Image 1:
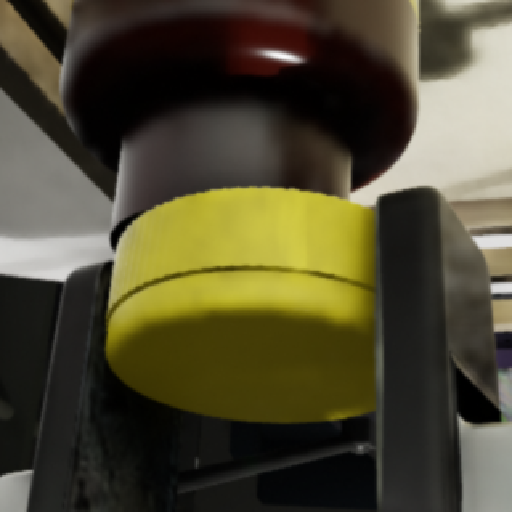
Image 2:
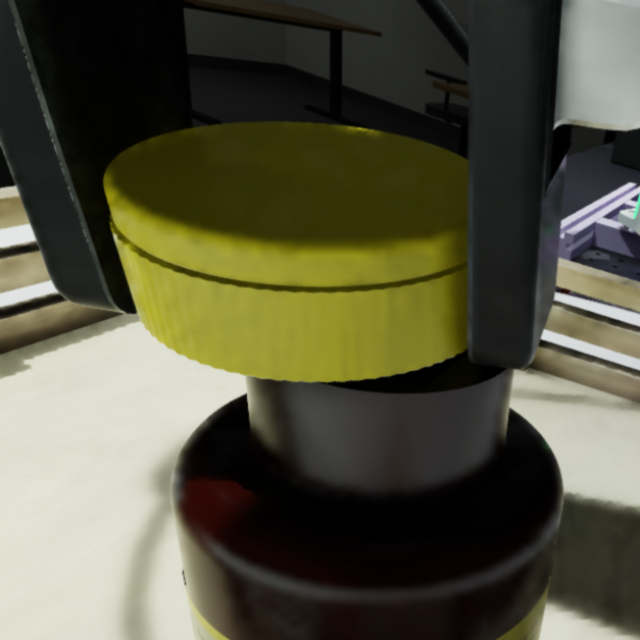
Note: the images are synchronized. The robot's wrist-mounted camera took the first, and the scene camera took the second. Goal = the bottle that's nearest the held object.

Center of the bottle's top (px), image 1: (230, 252)
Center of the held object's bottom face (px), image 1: (271, 270)
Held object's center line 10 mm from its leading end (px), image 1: (267, 341)
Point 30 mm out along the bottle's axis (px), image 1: (212, 481)
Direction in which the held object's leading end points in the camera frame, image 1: [0.04, -0.87, 0.49]
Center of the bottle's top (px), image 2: (387, 331)
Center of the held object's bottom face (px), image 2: (333, 294)
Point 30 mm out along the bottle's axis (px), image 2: (391, 60)
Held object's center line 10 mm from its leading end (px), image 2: (322, 212)
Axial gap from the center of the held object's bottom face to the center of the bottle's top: 3.3 mm
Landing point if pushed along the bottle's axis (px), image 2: (334, 320)
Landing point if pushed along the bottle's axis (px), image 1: (273, 246)

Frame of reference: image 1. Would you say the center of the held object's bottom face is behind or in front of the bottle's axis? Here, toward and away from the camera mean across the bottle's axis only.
In front

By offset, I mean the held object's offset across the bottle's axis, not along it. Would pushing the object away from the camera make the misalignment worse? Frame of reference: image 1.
No

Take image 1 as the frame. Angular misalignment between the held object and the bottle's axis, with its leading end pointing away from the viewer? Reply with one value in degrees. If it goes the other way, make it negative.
+7.0
